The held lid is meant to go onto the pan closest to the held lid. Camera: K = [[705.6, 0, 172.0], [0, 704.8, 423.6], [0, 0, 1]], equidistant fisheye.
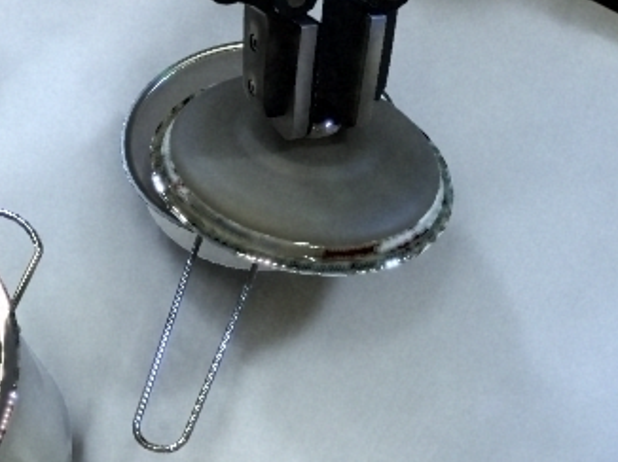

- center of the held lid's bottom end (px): [304, 160]
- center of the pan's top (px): [260, 128]
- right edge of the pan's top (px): [403, 129]
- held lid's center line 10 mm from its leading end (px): [309, 135]
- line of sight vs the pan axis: 43 deg
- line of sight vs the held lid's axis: 51 deg
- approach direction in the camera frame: [0.15, 0.33, 0.93]
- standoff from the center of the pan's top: 13.2 mm
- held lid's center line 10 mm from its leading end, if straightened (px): [304, 139]
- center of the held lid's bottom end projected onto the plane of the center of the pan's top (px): [304, 186]
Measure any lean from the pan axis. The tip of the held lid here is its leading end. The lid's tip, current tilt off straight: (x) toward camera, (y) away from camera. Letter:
x
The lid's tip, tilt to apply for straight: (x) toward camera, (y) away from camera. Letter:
y
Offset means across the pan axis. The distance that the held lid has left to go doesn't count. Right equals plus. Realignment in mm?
-14.0 mm
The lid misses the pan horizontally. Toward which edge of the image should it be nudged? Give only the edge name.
left
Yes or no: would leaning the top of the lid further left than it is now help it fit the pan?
yes
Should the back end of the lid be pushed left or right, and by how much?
Left, 8°
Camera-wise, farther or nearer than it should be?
Nearer
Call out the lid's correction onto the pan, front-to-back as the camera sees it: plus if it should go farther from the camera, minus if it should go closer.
+26.5 mm
